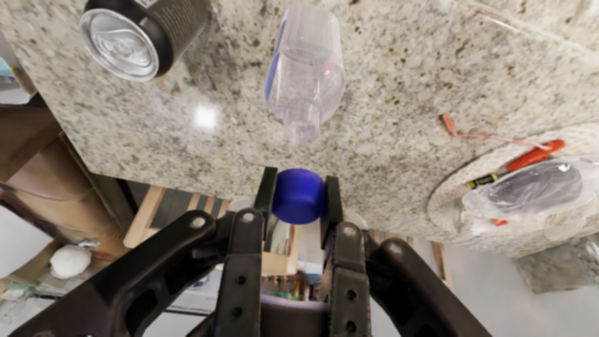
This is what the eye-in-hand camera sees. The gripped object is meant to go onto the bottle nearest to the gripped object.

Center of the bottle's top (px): (301, 132)
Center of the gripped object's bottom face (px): (298, 184)
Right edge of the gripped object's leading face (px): (324, 187)
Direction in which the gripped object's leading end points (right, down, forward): [0.08, -0.75, 0.65]
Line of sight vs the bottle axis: 41 deg
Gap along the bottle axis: 43.2 mm
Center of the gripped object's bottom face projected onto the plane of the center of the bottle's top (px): (302, 136)

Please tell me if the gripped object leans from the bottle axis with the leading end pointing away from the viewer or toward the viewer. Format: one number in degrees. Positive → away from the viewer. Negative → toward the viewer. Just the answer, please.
+1

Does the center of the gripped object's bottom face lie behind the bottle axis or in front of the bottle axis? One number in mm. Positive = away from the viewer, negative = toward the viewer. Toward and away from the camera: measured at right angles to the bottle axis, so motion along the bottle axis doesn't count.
+3.0

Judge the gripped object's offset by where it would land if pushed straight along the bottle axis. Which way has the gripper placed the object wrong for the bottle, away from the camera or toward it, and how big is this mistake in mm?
Away from the camera, 3.0 mm.

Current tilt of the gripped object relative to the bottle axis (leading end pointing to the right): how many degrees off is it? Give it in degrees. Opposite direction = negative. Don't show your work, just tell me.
+1
